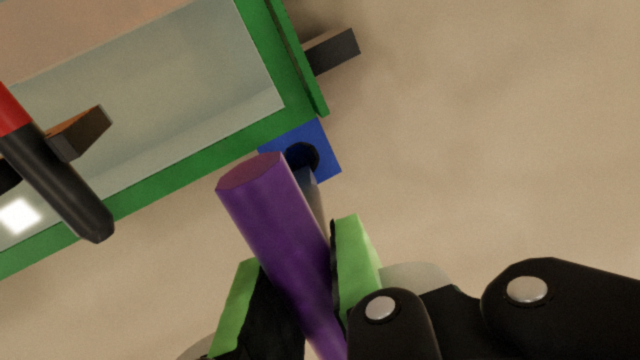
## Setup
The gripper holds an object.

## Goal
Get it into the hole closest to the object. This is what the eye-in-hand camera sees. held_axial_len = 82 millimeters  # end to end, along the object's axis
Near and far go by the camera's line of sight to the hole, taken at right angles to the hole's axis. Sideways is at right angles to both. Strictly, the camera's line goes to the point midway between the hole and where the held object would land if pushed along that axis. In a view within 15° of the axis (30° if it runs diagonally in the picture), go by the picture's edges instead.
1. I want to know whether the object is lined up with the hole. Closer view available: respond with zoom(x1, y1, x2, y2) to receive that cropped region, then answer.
zoom(260, 120, 360, 220)
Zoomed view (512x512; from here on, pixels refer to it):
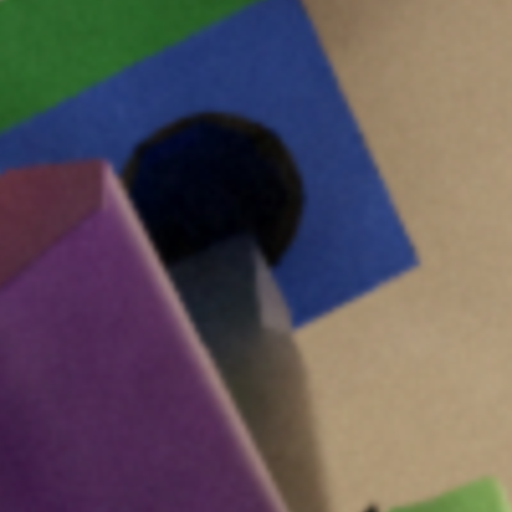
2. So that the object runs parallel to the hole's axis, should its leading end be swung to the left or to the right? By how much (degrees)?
9° left
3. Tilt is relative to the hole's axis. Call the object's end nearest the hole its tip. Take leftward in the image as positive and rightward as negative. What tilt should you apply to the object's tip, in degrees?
9°
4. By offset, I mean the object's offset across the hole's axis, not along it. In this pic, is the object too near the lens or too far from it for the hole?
Too far
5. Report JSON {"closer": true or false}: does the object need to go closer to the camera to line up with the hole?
{"closer": true}
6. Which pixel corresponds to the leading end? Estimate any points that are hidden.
x=223, y=278
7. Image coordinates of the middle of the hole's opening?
x=209, y=205
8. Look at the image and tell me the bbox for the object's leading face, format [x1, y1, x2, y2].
[167, 225, 279, 331]
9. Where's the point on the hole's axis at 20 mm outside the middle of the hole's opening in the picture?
x=264, y=295
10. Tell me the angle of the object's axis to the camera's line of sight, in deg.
22
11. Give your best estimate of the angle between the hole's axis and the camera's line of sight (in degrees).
23
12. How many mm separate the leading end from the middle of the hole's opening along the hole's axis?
2.5 mm
